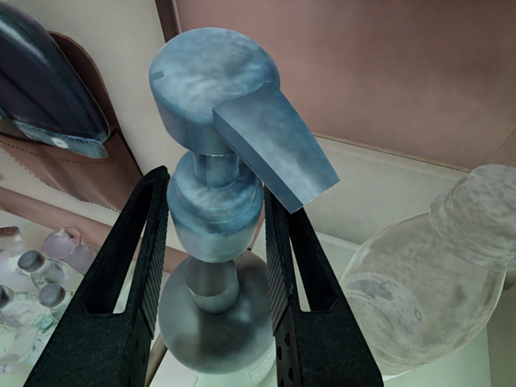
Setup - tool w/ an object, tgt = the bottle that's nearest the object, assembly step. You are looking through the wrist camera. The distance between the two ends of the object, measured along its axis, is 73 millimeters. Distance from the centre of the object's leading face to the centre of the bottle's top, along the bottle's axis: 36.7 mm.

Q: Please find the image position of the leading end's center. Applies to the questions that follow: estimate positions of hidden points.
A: [216, 225]
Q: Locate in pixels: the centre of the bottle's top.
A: [210, 271]
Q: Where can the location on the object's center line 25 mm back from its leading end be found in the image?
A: [216, 191]
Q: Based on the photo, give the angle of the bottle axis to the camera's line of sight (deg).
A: 24.4
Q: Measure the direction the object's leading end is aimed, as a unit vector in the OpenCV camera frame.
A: [-0.12, 0.50, 0.86]
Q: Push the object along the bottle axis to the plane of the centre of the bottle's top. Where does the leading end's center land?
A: [225, 265]
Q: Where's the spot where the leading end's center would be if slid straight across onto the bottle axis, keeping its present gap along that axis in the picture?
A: [196, 232]
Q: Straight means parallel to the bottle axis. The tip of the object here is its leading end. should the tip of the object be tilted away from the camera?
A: no
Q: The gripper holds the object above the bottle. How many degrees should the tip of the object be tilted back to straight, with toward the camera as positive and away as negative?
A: +8.9°
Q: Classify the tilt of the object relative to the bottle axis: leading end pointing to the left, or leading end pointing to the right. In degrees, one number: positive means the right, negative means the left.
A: -4.7
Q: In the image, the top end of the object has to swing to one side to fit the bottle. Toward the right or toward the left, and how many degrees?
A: Toward the left, 4.7°
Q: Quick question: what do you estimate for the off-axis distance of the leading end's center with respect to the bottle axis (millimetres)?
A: 7.7
